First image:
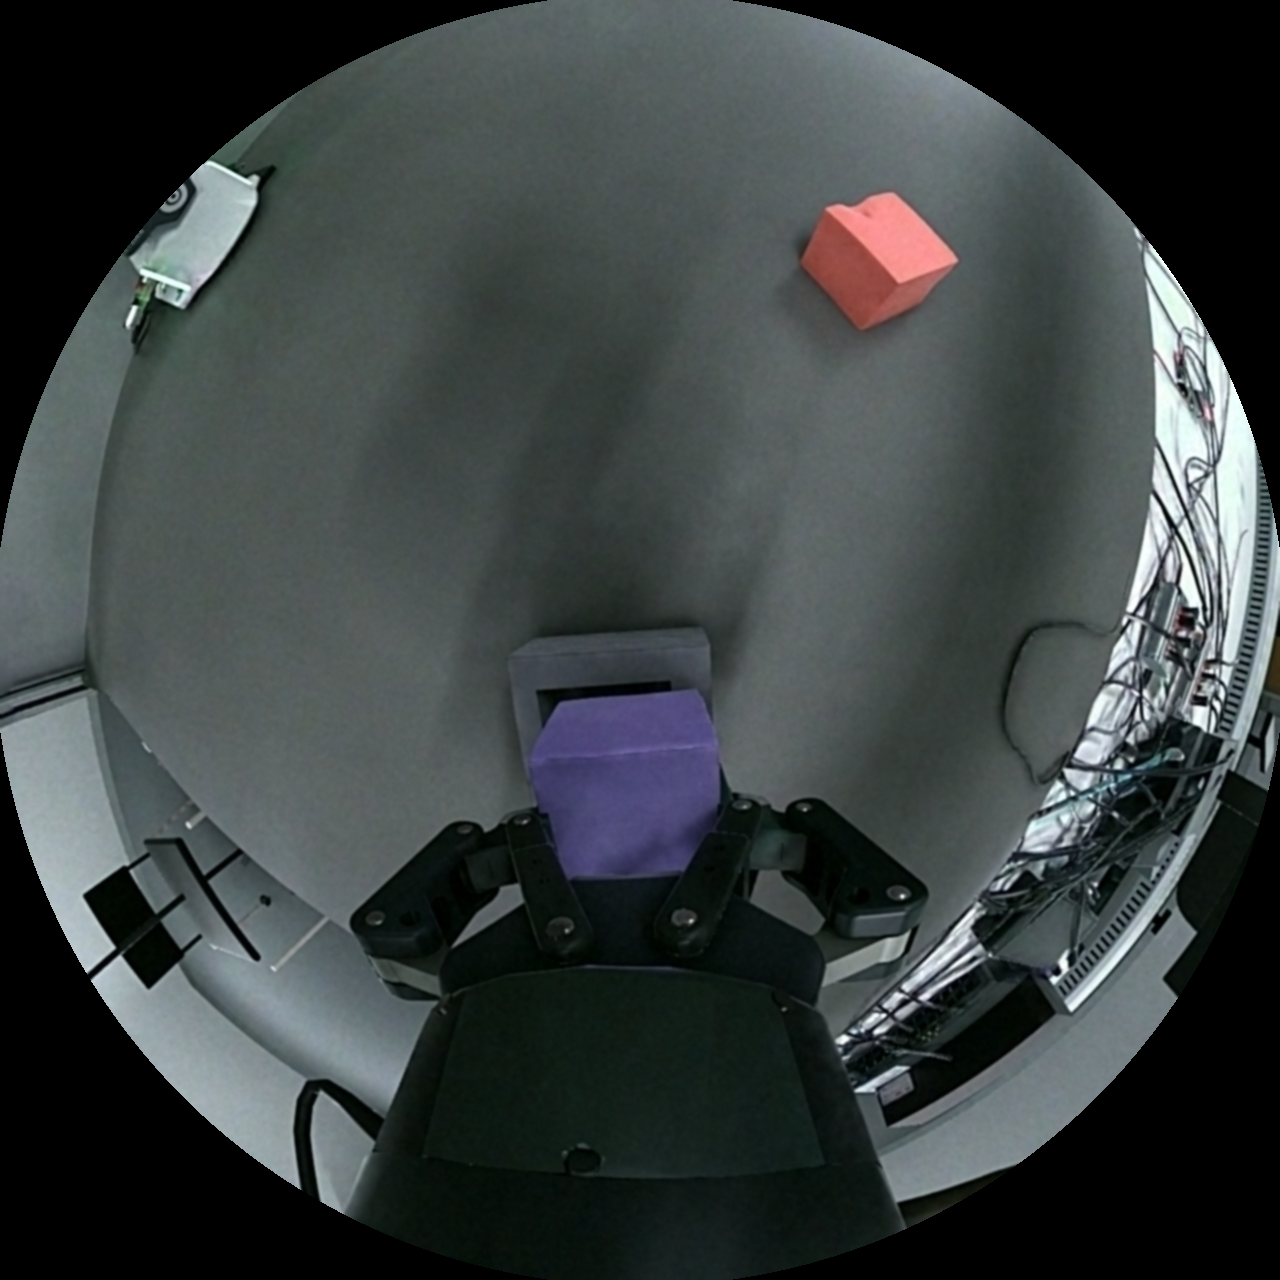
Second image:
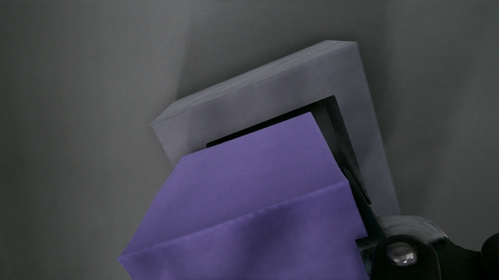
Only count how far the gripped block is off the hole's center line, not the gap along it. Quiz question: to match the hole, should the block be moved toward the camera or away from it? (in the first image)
Away from it

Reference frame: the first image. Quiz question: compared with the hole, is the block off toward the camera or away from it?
Toward it

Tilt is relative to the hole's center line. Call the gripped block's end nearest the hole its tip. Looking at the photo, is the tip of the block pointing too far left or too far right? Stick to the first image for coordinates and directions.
It's pointing too far left.

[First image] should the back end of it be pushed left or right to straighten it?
left

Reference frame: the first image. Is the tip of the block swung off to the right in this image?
No.

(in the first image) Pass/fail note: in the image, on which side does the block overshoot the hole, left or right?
Right

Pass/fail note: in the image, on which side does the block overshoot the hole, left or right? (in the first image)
Right

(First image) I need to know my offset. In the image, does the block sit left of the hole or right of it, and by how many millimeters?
Right of it, 11.6 mm
